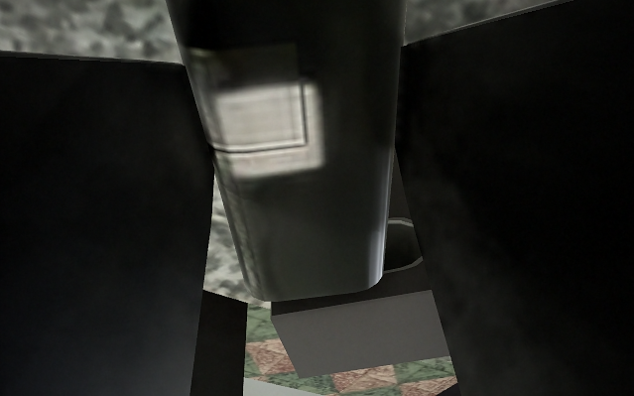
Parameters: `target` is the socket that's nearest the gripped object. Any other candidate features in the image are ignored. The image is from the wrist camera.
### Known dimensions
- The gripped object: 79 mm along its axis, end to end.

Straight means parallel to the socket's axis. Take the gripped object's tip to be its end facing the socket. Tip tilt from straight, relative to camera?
2° away from the camera.

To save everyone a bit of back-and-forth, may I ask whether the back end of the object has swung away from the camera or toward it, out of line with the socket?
Toward

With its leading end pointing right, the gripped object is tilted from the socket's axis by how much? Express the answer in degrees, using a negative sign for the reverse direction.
-8

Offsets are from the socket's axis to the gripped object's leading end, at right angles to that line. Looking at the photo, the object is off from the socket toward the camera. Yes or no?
Yes

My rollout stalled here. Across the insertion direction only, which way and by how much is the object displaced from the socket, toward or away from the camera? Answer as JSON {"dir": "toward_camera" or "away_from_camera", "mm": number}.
{"dir": "toward_camera", "mm": 11.2}
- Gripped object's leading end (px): x=314, y=271
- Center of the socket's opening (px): x=363, y=248
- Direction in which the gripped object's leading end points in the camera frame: [0.06, 0.72, 0.70]

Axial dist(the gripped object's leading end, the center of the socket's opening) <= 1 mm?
No
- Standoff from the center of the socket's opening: 10.7 mm
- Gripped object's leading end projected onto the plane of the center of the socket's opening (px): x=325, y=305
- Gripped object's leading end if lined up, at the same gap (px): x=356, y=213
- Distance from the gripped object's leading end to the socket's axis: 15.1 mm
